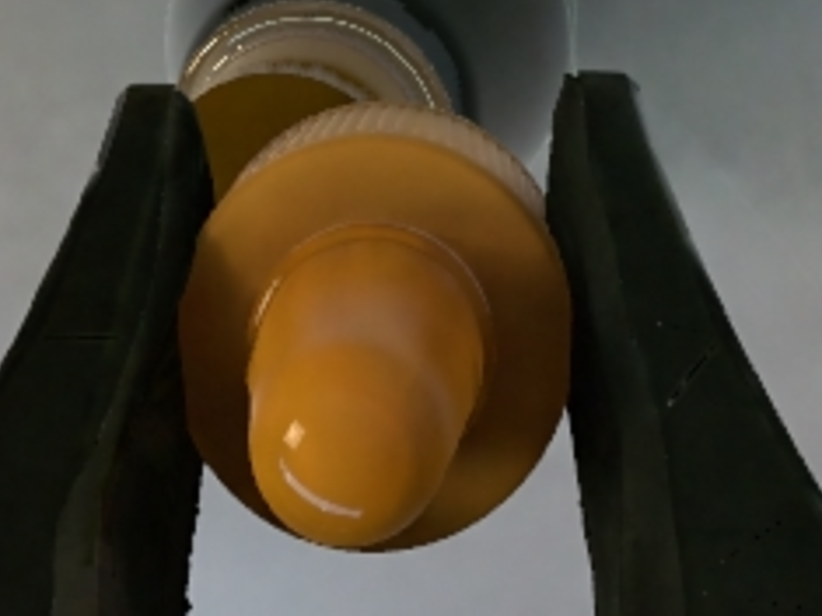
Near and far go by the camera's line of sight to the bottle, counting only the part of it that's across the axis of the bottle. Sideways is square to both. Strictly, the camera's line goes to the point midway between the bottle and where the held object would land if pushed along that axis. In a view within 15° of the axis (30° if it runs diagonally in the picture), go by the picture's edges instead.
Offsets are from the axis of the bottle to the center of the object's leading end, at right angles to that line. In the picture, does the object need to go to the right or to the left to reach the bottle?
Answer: It needs to go to the left.

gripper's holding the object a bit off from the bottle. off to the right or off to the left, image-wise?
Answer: to the right

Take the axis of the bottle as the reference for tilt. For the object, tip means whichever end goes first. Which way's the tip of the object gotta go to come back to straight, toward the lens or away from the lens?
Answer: Toward
